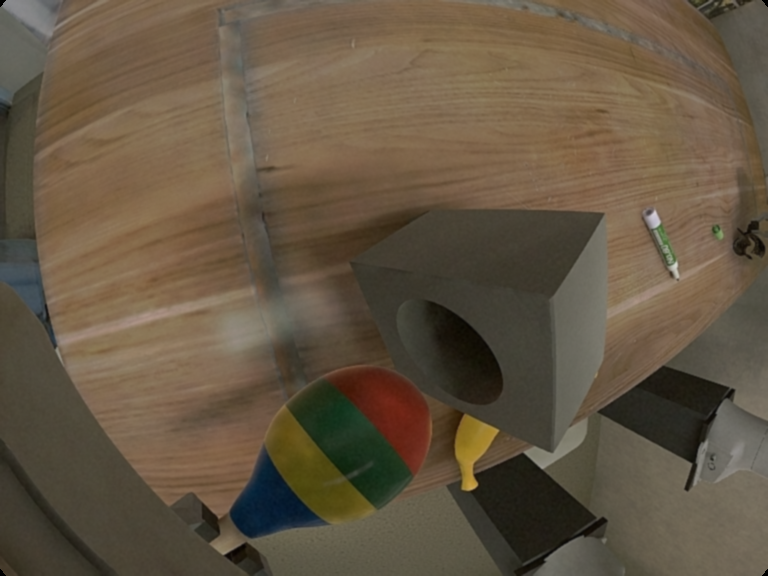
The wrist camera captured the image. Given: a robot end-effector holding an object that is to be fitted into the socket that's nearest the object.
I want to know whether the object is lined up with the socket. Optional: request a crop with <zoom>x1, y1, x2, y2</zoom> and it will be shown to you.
<zoom>210, 156, 630, 576</zoom>
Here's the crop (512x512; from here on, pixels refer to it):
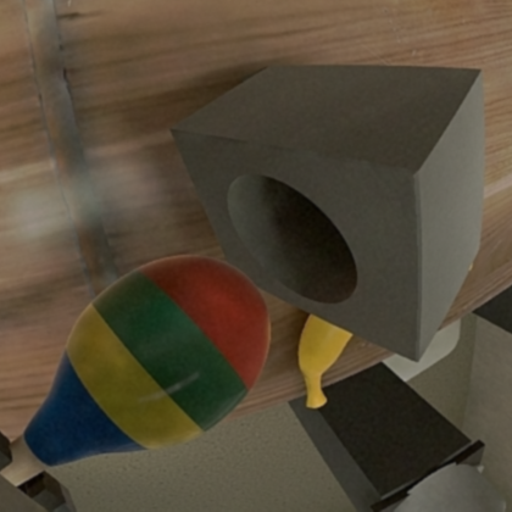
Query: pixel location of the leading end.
(248, 281)
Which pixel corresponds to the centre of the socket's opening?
(287, 243)
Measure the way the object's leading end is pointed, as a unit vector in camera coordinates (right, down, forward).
[0.73, -0.55, 0.40]
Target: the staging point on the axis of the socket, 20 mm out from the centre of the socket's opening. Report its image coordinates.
(249, 280)
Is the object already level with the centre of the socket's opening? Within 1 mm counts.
No
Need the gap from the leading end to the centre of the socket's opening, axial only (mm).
18.9 mm
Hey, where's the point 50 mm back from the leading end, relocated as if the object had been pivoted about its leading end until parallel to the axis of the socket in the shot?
(137, 380)
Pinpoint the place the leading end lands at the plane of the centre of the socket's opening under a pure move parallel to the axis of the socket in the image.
(283, 247)
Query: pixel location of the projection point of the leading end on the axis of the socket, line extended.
(251, 278)
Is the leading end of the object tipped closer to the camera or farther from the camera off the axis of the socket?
Closer
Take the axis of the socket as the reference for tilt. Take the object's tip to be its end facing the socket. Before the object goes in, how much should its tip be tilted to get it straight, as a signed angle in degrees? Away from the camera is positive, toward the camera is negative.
+5°
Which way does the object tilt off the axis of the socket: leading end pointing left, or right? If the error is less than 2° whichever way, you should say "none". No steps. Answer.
none
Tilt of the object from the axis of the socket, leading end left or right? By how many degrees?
Right, 1°
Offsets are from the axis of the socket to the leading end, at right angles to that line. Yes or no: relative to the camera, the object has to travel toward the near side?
Yes
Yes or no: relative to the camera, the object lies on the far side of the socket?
Yes
